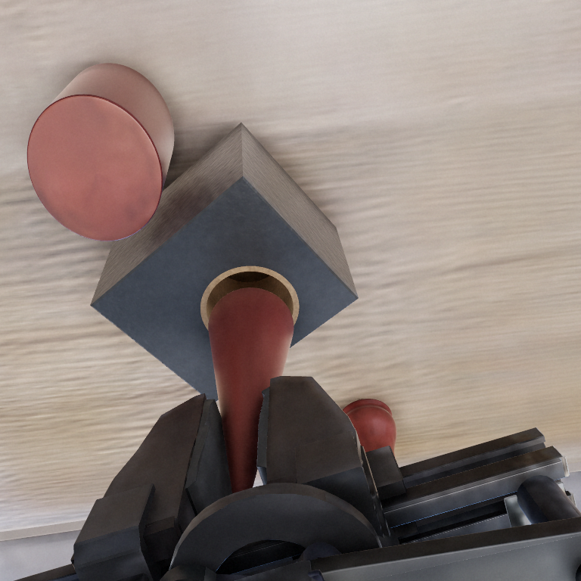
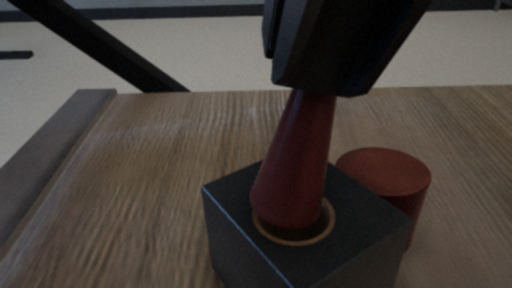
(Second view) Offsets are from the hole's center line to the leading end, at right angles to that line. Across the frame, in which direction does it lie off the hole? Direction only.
left

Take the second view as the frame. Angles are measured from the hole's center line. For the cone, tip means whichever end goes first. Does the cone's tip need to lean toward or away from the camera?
It needs to lean away from the camera.

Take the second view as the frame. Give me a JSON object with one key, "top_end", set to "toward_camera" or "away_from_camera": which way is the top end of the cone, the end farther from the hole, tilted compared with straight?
{"top_end": "away_from_camera"}

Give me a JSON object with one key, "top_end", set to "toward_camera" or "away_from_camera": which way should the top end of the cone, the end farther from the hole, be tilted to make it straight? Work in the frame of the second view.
{"top_end": "toward_camera"}

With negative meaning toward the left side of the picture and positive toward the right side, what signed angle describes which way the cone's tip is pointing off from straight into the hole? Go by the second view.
-11°

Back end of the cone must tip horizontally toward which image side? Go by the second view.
Left
